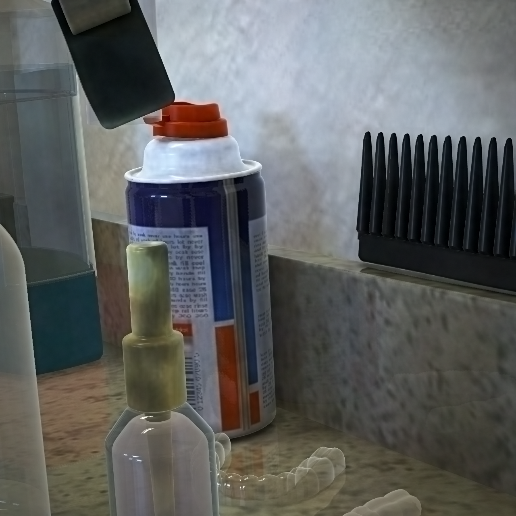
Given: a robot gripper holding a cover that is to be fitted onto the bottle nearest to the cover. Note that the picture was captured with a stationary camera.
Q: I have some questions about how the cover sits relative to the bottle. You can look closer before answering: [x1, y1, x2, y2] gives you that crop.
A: [0, 80, 240, 320]
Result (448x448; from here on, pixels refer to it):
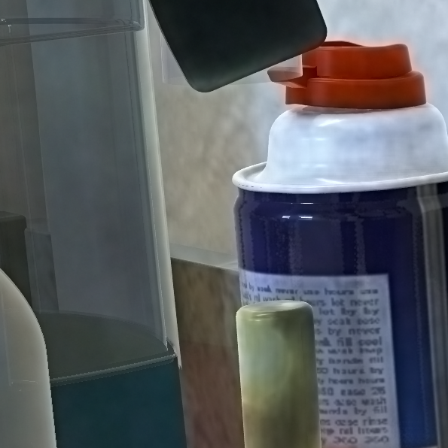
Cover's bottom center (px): [232, 78]
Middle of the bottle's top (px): [274, 306]
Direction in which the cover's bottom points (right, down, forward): [0.04, 0.98, 0.21]
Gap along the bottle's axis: 35.8 mm
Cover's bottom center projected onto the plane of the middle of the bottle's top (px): [251, 310]
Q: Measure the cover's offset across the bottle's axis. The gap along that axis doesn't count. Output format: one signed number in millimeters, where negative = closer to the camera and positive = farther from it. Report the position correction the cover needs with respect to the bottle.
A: 2.5
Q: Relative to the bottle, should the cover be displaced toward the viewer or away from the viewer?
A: Away from the viewer
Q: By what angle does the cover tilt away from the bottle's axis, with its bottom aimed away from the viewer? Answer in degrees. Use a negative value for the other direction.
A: 1
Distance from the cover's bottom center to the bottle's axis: 4.3 mm
